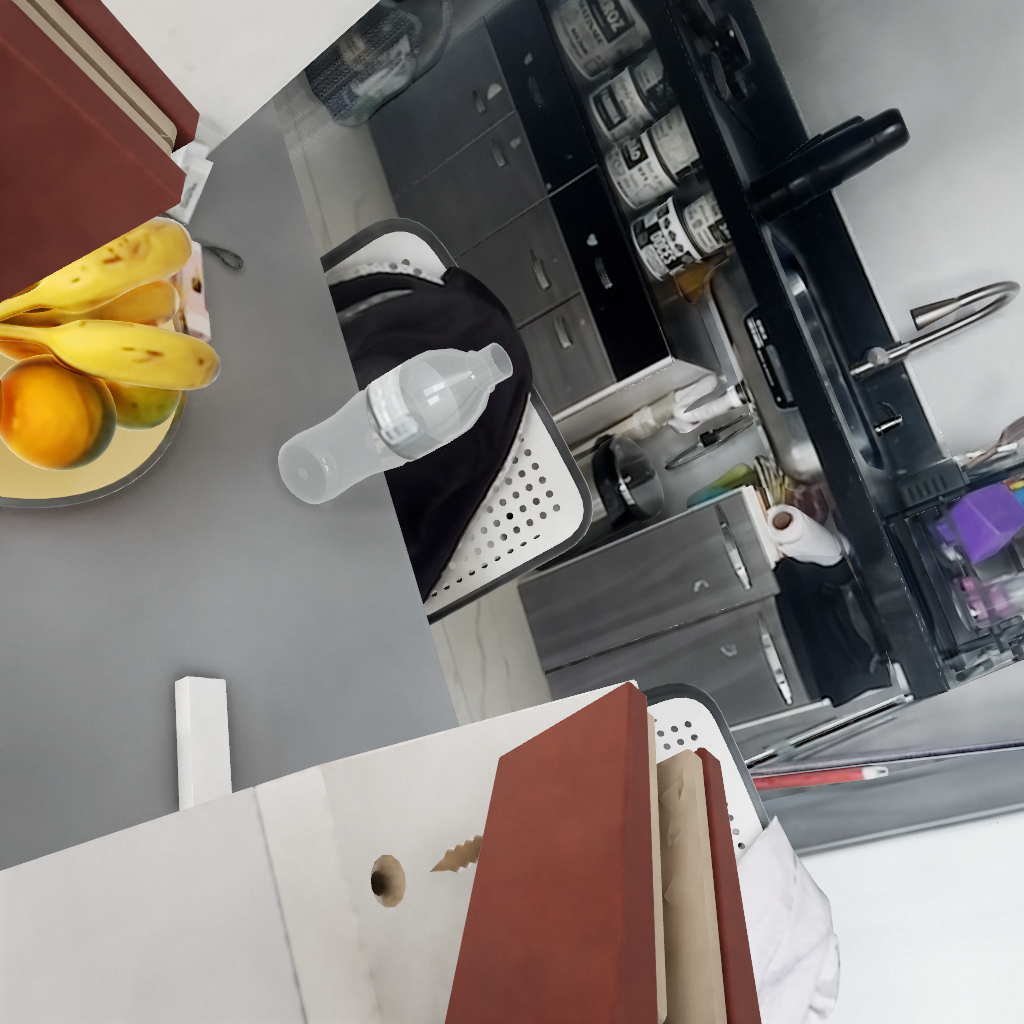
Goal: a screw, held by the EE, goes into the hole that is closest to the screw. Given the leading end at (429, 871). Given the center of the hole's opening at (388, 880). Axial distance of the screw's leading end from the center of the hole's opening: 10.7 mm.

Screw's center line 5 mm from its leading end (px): (454, 859)
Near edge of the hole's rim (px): (373, 884)
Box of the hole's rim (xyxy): [373, 858, 403, 903]
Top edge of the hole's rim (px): (385, 858)
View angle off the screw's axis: 51 deg
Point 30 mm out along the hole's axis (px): (546, 844)
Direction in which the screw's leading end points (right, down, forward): [-0.76, 0.51, 0.40]
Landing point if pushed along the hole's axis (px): (376, 884)
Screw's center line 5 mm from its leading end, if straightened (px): (455, 865)
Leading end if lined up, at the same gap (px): (441, 868)
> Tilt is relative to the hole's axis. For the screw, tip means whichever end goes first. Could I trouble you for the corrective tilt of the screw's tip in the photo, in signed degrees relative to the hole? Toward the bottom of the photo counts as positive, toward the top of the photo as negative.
-10°
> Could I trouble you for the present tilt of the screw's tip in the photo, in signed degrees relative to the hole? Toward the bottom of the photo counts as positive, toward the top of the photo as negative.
+10°
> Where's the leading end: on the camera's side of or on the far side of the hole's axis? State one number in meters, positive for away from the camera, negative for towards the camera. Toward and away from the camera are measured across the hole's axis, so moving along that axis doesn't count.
-0.0026
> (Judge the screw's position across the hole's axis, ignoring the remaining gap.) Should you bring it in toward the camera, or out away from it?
Out away from it
